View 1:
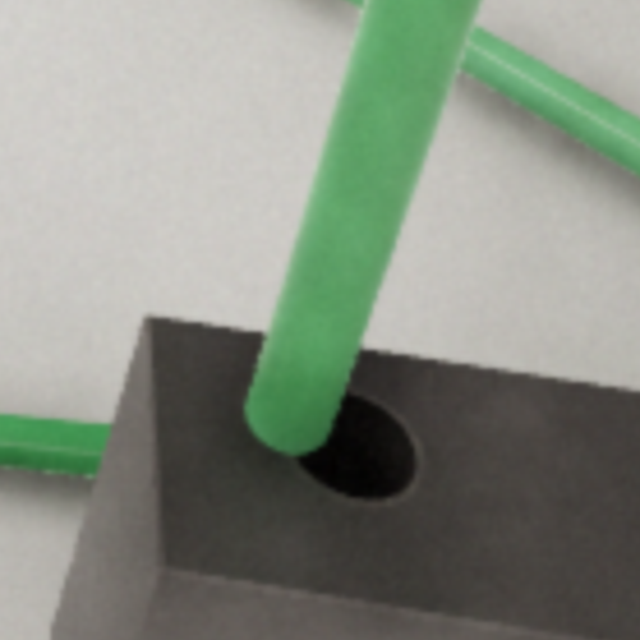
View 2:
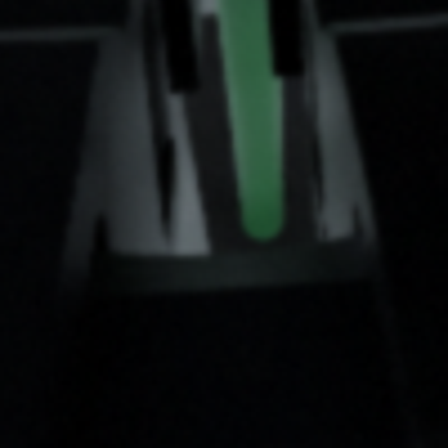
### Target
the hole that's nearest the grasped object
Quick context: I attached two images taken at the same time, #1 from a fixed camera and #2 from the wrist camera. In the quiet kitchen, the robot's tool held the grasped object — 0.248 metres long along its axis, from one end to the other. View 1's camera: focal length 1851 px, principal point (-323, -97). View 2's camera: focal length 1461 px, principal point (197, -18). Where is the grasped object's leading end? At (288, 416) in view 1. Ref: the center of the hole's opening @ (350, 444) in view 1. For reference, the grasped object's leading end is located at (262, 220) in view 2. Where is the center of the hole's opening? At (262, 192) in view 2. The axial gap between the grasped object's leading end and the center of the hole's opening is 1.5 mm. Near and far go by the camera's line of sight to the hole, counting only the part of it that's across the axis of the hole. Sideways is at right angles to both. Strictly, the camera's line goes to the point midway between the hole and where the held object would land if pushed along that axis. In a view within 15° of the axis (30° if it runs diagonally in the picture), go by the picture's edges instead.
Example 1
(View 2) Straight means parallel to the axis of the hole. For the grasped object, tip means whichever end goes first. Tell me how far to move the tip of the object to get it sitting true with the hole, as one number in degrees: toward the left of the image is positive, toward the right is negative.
-6°
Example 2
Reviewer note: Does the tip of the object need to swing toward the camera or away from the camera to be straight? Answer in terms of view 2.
The tip needs to swing 6° toward the camera.
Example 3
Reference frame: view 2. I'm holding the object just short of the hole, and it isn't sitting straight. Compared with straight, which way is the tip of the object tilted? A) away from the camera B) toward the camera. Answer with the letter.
A
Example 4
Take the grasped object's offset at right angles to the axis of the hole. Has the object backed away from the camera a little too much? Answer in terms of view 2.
No
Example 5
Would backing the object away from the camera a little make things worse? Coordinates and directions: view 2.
No
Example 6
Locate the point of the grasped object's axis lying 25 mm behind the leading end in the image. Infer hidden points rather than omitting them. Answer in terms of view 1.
(340, 251)
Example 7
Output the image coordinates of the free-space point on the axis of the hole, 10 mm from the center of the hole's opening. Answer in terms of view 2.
(253, 176)
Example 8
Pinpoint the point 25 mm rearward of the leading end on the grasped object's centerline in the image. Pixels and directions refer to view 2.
(259, 184)
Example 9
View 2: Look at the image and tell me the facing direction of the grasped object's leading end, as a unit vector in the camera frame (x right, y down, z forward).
[0.06, 0.40, 0.91]
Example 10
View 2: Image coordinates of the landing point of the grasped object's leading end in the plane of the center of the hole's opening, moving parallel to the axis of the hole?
(263, 222)
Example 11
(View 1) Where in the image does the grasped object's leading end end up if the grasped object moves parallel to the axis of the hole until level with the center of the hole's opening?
(284, 426)
